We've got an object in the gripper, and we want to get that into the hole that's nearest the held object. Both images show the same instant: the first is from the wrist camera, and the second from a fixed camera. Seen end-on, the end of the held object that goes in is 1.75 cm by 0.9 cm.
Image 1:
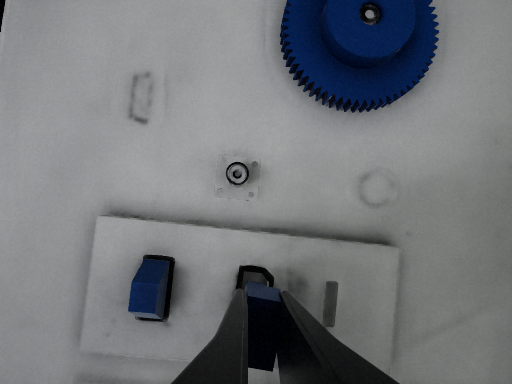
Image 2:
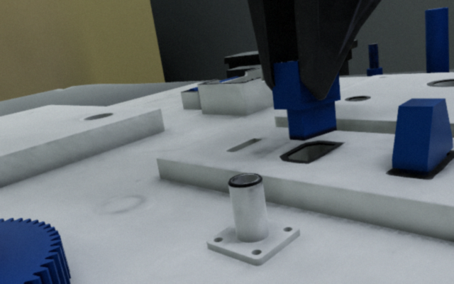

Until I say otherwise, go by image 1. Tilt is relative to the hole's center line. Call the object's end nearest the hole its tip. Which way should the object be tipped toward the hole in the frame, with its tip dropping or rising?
dropping

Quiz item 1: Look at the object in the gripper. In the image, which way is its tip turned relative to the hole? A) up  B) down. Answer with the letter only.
A

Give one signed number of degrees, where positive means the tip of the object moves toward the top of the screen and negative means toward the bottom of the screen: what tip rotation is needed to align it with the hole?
-4

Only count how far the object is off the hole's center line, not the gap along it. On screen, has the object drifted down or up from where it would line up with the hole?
Down

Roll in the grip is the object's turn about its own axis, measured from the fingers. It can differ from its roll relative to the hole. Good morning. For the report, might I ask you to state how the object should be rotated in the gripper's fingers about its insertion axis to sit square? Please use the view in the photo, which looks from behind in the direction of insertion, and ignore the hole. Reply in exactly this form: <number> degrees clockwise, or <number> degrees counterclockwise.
8 degrees counterclockwise

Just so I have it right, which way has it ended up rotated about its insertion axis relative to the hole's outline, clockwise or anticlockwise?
Clockwise
